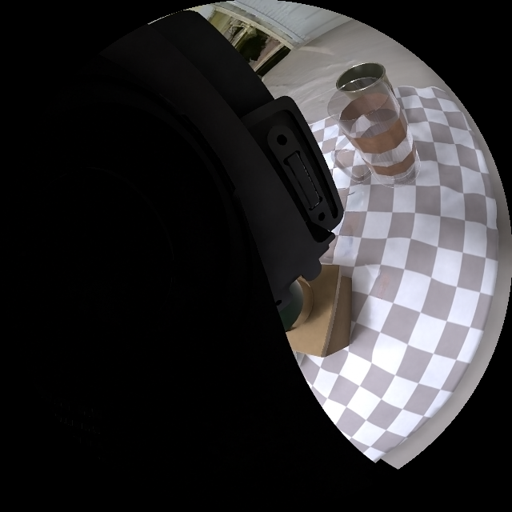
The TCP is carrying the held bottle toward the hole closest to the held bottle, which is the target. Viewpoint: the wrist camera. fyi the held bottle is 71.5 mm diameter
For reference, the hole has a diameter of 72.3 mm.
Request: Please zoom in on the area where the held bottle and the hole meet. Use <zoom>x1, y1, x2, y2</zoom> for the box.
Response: <zoom>220, 210, 380, 370</zoom>
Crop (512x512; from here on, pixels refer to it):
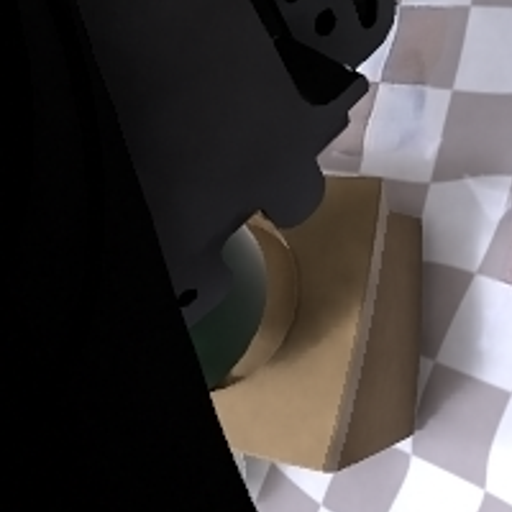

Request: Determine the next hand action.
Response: Swing the held bottle's tail end 6.1° to the right and 9.1° toward the bottom of the picture, pivoting on its leading end. Move the held bottle 4 mm to the right and 11 mm toward the top of the picture. Then push it straight in.

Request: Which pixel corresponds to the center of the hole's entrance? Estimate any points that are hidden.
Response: [198, 294]

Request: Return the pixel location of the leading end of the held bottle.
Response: [160, 303]

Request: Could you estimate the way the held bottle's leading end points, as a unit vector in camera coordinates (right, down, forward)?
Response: [0.55, 0.60, 0.57]

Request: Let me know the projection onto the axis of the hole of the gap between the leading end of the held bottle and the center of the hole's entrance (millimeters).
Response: 26 mm

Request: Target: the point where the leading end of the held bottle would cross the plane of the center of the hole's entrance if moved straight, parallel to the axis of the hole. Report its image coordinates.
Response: [190, 324]
